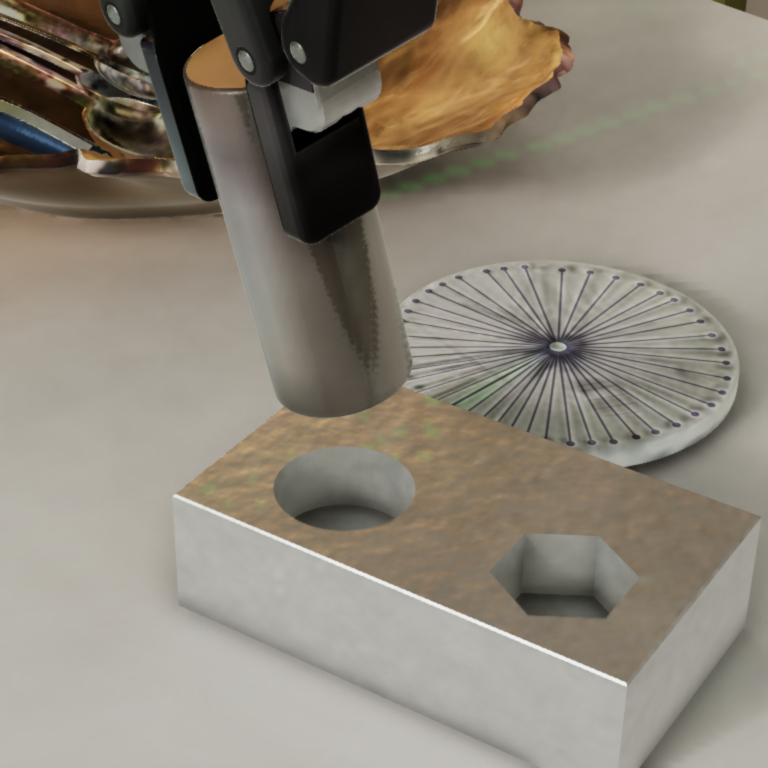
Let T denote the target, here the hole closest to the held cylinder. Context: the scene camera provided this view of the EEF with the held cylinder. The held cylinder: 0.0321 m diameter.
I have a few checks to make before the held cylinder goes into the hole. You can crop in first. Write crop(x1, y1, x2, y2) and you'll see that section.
crop(100, 220, 530, 650)
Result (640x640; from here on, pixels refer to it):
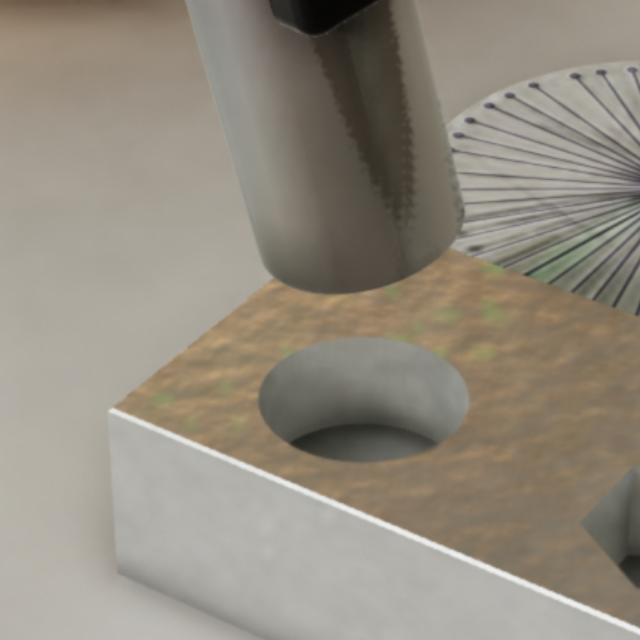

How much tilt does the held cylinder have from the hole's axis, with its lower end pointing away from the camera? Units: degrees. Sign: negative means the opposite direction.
2

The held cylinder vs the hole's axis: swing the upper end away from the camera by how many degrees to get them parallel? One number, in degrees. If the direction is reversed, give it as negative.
2

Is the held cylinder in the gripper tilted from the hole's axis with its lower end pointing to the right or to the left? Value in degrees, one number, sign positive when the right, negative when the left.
12

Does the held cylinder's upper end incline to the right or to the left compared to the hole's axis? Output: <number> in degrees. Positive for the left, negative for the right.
12
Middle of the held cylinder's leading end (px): (362, 232)
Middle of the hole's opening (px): (363, 397)
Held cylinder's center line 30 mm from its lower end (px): (319, 67)
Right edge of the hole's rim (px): (469, 398)
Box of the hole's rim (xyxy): [258, 337, 469, 462]
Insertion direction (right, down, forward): [-0.01, 0.84, 0.55]
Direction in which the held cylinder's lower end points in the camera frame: [0.20, 0.80, 0.57]
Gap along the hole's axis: 31.3 mm
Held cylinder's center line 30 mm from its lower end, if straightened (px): (362, 60)
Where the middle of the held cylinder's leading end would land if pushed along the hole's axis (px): (361, 397)
